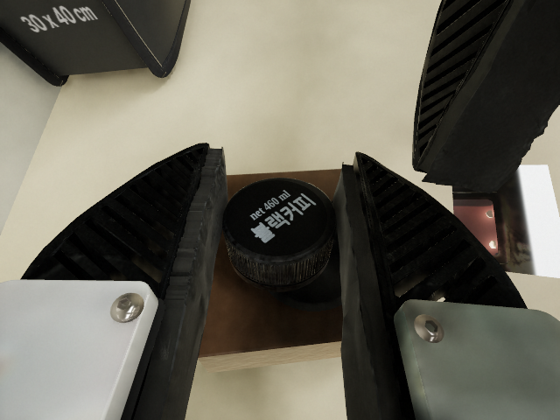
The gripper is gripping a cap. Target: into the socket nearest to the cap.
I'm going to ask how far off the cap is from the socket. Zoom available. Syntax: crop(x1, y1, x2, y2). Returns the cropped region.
crop(150, 80, 430, 360)
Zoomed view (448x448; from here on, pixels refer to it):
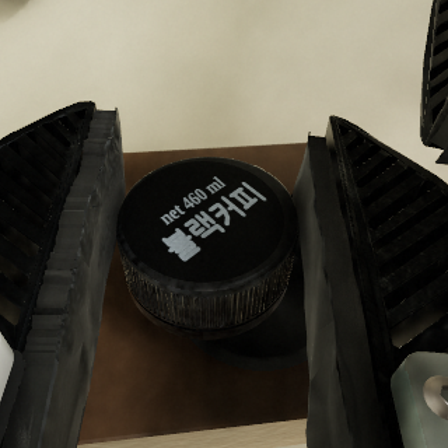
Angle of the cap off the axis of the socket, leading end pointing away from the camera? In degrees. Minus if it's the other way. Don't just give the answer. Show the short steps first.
If it were straight, the cap would be seen about 32° from end-on
It's seen about 36° from end-on
Its back end leans 36 - 32 = 4° further from the camera, so its leading end points nearer to the camera
Answer: -4
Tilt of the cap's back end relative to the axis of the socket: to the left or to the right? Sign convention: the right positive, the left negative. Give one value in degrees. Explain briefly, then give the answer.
Leading end at (208, 266)
10 mm back along its center line: (208, 241)
If it were straight, that would be at (209, 243)
The difference has a component of 1.6 px to the left
At about 4.34 px/mm, that's 1.6 / 4.34 = 0.4 mm
Its back end leans asin(0.4 / 10) = 2° that way, so its leading end points to the right
Answer: -2
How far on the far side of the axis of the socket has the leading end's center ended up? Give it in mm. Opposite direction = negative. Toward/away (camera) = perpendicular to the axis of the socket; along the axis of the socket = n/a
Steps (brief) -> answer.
Leading end at (208, 266), socket at (259, 281)
Gap along the axis ≈ 7.2 mm
Pushed straight in, it lands at (207, 281)
Its miss has a component of 8.4 px nearer to the camera
Scale that way ≈ 3.38 px/mm
Offset = 8.4 / 3.38 = 2.5 mm
Answer: -2.5
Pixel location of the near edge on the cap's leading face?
(193, 340)
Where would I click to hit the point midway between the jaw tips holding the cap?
(209, 148)
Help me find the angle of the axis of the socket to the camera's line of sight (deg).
31
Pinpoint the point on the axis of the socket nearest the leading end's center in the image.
(262, 266)
